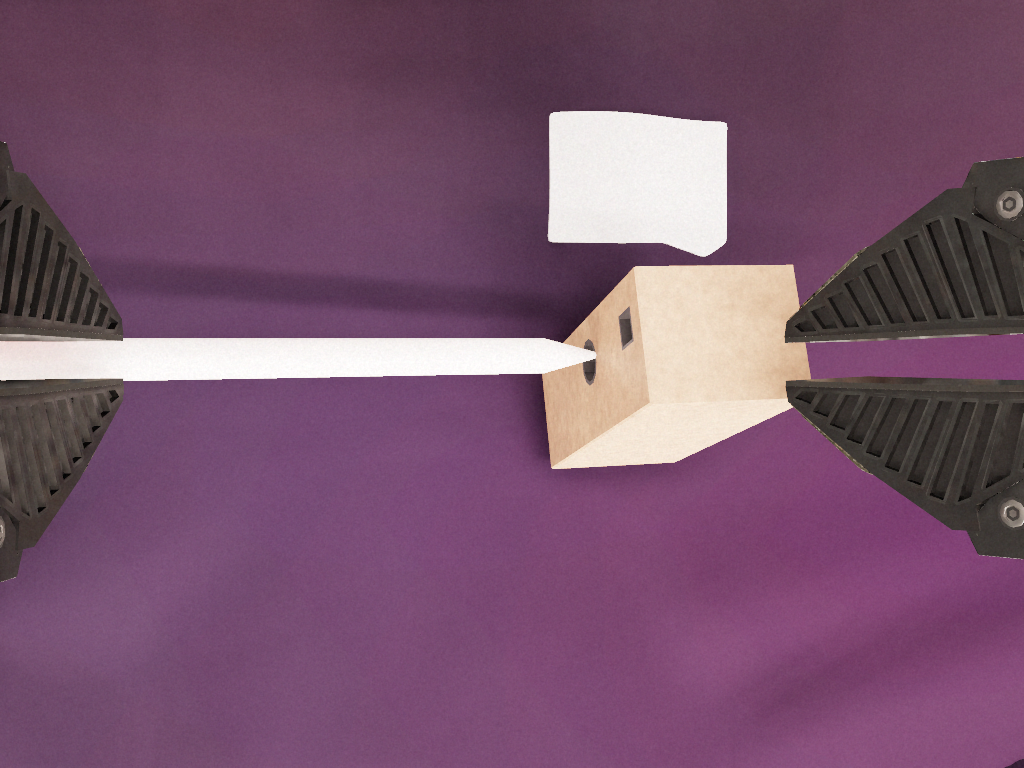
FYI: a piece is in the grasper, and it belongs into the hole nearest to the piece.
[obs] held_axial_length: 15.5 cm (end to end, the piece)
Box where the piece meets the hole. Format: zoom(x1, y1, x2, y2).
zoom(490, 280, 650, 440)
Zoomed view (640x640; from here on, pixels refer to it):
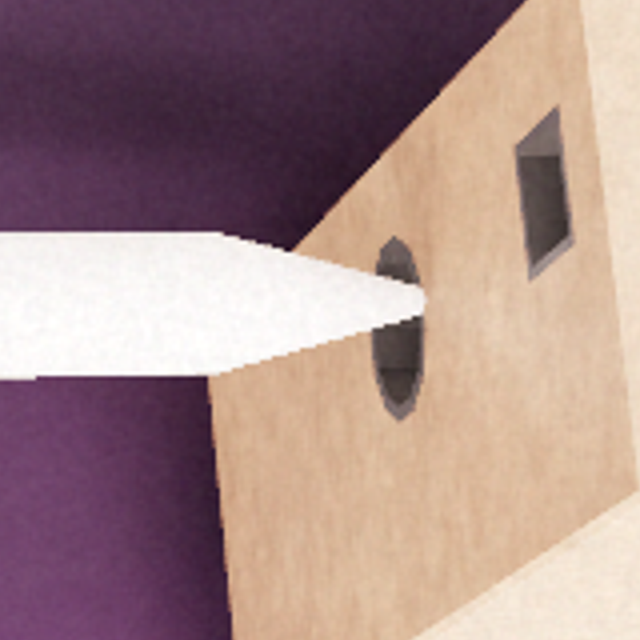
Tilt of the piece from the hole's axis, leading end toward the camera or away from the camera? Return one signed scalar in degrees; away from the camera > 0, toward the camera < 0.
14
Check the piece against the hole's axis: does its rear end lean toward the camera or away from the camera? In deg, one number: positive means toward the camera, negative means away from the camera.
14
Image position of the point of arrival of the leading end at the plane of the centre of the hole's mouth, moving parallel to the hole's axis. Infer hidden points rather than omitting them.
x=427, y=300
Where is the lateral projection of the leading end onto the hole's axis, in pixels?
x=393, y=329
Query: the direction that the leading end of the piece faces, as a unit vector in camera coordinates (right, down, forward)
[0.89, -0.02, 0.46]
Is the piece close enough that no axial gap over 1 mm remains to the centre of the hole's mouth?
Yes
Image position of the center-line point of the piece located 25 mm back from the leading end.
x=70, y=304
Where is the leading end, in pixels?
x=423, y=301
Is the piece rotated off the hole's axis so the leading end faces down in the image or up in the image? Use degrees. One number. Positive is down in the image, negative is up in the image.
1
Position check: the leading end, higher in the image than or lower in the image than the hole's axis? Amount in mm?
Higher, 1.8 mm
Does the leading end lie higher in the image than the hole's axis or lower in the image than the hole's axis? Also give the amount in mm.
Higher, 1.8 mm
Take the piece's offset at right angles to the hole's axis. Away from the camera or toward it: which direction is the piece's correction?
Away from the camera.
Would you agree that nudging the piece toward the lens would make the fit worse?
Yes
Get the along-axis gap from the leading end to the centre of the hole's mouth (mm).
0.3 mm
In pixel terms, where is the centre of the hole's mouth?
x=397, y=329
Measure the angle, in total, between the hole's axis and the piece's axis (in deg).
14°
